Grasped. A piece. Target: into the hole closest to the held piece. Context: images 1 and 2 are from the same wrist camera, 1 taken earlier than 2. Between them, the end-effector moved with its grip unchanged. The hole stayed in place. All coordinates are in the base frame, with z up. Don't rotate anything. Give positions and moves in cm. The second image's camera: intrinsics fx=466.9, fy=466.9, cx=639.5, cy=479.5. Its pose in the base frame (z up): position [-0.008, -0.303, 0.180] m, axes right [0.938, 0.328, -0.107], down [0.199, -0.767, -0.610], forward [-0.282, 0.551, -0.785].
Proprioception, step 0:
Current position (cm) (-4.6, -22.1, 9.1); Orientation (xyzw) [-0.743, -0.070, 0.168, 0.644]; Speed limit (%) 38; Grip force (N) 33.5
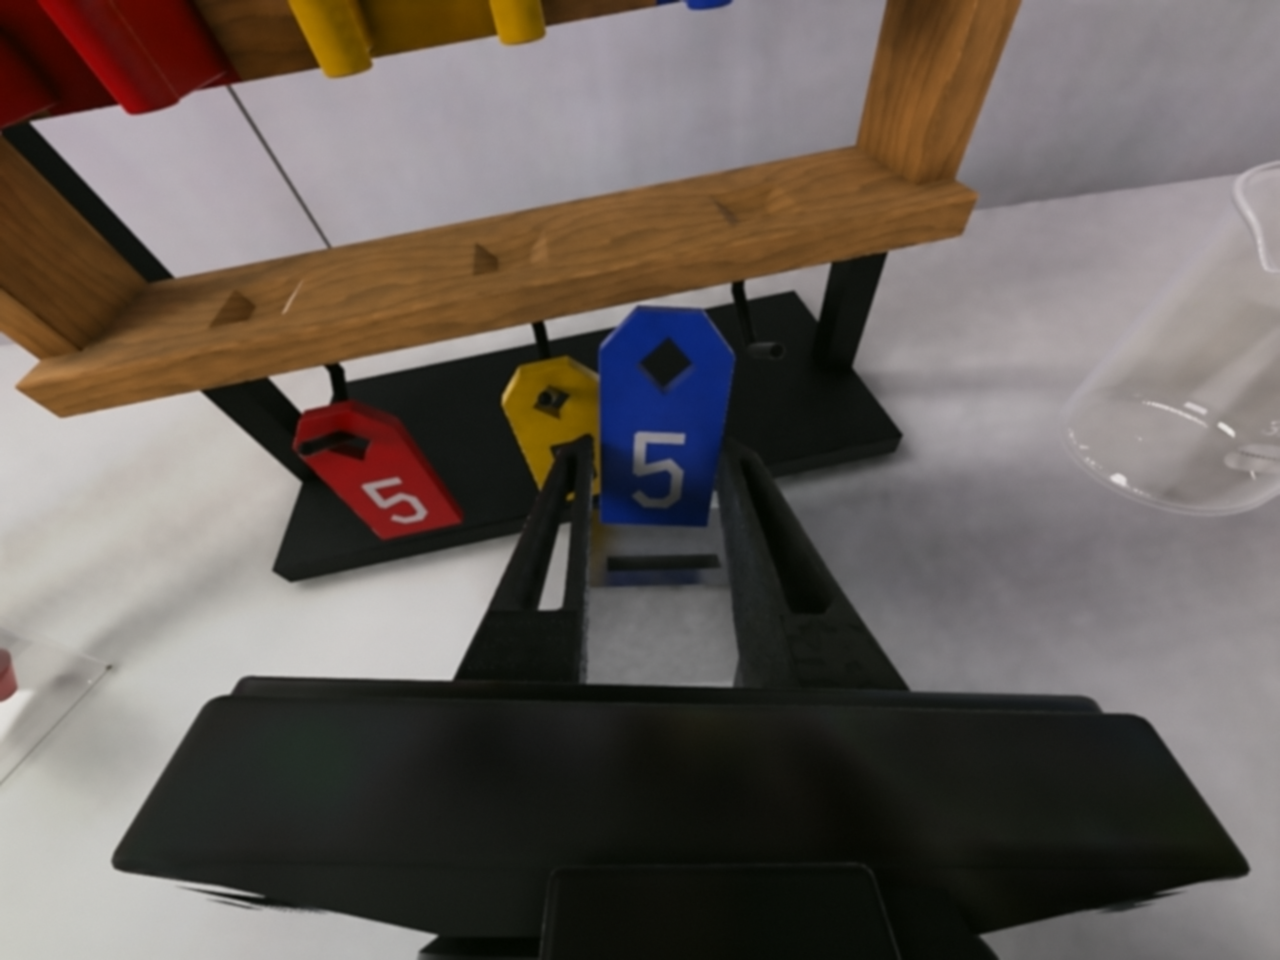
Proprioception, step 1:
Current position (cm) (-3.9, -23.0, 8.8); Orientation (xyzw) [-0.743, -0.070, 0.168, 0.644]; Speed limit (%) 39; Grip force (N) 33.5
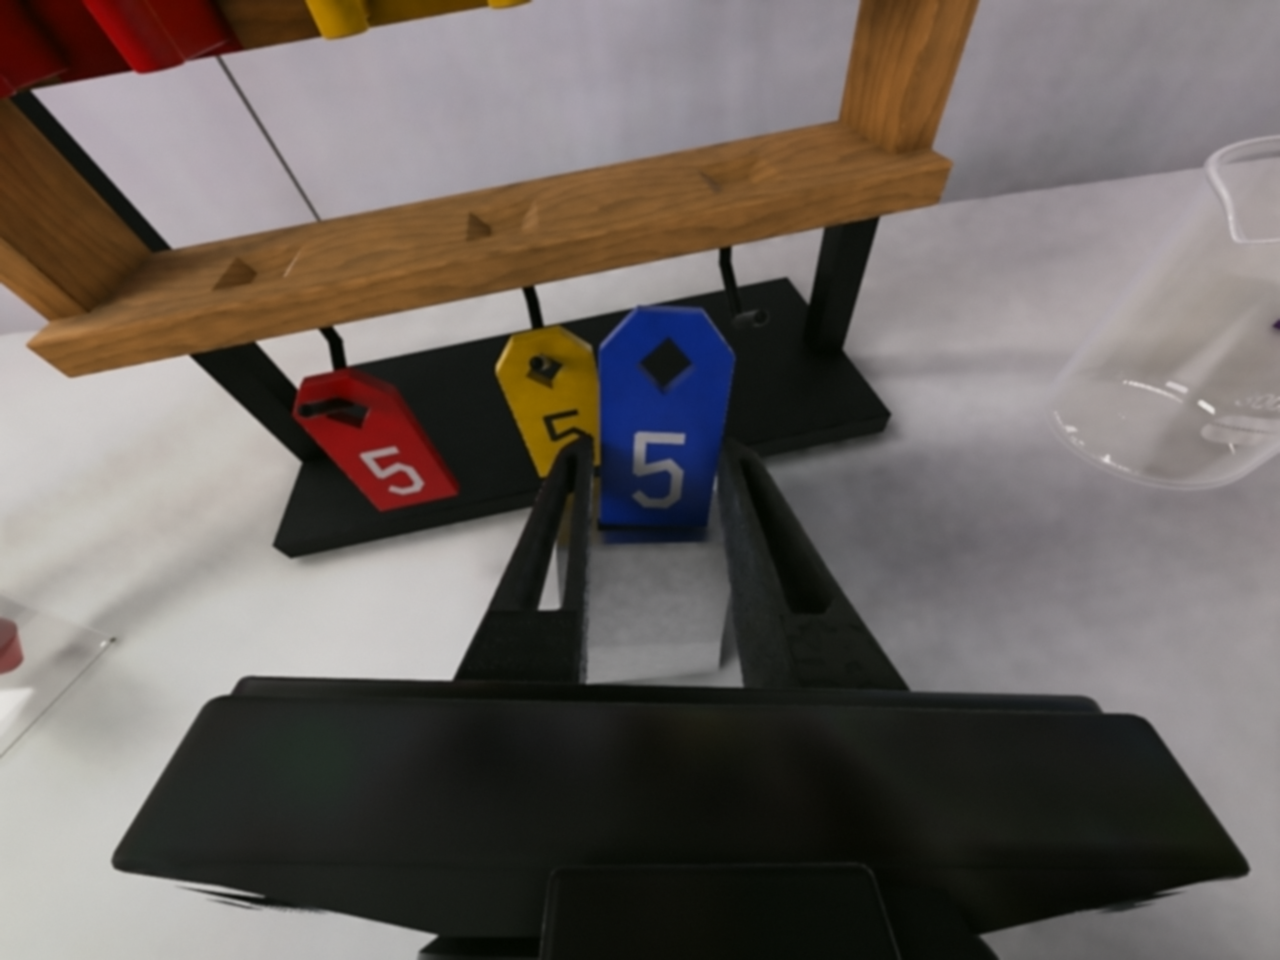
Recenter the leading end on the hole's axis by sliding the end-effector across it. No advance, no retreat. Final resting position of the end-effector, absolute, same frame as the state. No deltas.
(-3.9, -23.0, 8.8)

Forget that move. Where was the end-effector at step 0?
(-4.6, -22.1, 9.1)
